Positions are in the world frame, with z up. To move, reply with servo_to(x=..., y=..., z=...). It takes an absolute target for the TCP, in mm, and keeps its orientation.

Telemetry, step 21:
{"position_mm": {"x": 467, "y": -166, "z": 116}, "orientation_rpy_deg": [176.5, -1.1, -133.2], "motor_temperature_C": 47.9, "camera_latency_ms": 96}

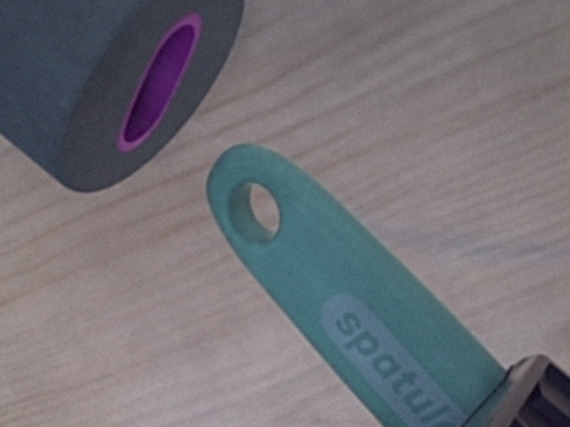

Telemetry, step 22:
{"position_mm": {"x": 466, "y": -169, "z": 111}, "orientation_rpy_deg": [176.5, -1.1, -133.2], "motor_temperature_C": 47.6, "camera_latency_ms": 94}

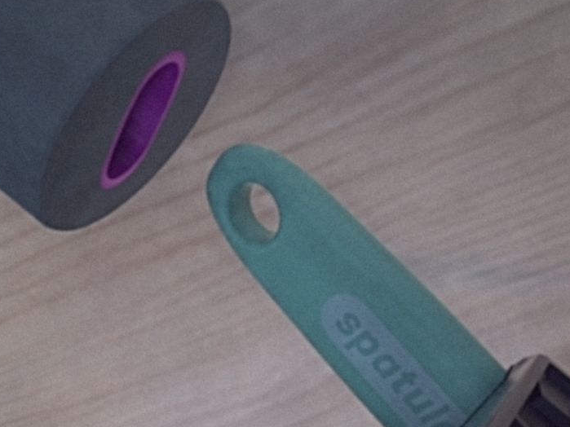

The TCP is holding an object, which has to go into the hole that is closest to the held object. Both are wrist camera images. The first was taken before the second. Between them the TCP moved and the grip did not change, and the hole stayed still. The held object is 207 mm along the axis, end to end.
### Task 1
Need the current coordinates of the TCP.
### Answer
{"x": 466, "y": -169, "z": 111}
